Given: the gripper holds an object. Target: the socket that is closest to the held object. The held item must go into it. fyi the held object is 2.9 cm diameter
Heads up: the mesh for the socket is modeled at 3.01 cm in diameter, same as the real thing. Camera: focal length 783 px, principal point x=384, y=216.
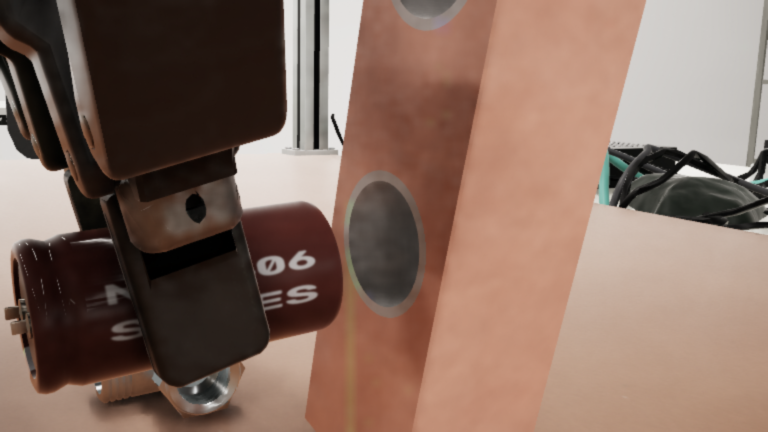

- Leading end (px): x=314, y=264
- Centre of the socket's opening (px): x=381, y=244
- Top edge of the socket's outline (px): x=374, y=181
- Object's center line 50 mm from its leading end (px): x=79, y=307
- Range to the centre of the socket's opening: 18.6 cm
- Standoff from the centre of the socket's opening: 18.9 mm
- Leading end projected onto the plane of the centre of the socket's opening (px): x=385, y=256
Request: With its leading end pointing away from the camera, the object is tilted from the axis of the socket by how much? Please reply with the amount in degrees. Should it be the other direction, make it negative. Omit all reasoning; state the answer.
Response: -3
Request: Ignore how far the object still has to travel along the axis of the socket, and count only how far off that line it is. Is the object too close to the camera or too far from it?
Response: Too close
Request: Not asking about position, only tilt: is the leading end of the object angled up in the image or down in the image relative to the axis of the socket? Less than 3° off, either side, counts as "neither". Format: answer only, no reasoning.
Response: Up
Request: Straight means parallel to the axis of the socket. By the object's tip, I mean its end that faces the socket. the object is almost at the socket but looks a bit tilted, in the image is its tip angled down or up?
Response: its tip is angled up.
